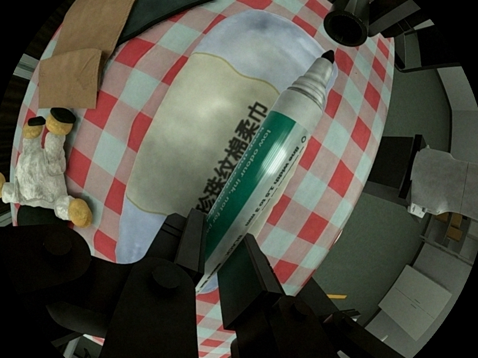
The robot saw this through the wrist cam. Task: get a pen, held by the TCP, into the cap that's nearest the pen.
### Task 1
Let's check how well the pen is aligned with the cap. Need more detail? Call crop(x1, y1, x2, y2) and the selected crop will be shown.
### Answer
crop(280, 0, 410, 130)
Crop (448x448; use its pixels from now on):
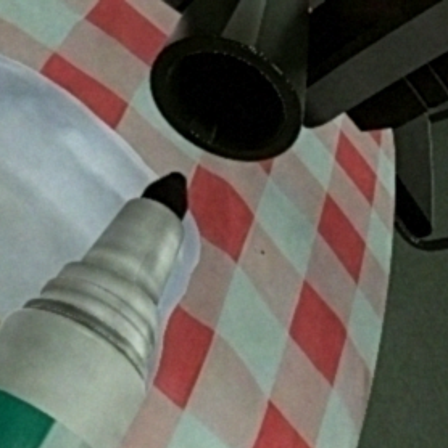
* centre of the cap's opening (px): (224, 103)
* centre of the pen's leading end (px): (179, 176)
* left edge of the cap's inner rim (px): (165, 78)
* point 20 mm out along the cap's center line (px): (183, 217)
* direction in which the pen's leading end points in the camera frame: [0.50, -0.83, -0.23]
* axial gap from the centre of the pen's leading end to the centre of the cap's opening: 4.4 mm
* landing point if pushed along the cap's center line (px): (188, 154)
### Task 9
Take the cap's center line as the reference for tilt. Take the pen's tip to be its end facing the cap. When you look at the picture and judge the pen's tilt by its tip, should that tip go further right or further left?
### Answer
The tip should go further left.
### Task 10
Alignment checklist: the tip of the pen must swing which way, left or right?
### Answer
left
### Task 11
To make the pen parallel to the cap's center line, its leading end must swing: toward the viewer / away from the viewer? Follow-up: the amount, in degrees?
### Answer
away, 8°
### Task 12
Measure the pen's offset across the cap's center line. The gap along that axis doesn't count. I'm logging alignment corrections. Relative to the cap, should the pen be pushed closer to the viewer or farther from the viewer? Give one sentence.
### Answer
It should be pushed closer to the viewer.
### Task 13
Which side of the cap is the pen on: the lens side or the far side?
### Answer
the far side
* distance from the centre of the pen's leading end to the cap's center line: 9.9 mm
